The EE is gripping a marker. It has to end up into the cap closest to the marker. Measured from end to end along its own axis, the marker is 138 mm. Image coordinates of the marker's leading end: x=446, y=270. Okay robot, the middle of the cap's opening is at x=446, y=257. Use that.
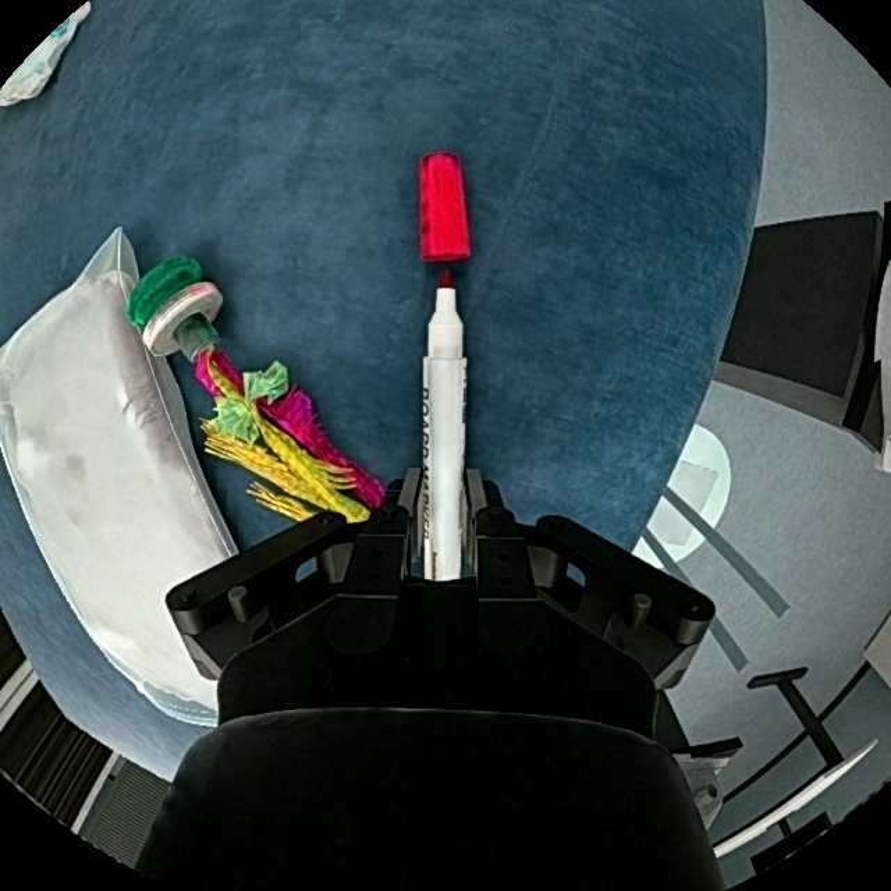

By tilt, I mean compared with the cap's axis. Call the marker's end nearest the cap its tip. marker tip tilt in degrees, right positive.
4.1
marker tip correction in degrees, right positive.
-4.1
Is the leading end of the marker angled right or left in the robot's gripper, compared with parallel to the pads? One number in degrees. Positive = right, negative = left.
0.0
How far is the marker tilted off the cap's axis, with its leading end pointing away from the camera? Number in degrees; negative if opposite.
1.6
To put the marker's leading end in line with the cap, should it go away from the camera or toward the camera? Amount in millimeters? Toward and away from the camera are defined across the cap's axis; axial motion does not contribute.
Can't tell exactly from this view: somewhere between 6 mm toward and 9 mm away. A closer look or another angle would help.
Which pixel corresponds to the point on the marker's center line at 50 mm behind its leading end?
x=444, y=405
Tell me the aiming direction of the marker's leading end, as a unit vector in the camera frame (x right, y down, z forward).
[0.01, -0.95, -0.30]
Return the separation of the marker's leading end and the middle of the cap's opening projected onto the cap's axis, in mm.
5 mm
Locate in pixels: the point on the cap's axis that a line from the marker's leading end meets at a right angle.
x=446, y=270
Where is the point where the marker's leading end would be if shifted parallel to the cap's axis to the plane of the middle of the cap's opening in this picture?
x=445, y=257
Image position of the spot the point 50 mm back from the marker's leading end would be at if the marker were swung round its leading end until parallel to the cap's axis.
x=454, y=404
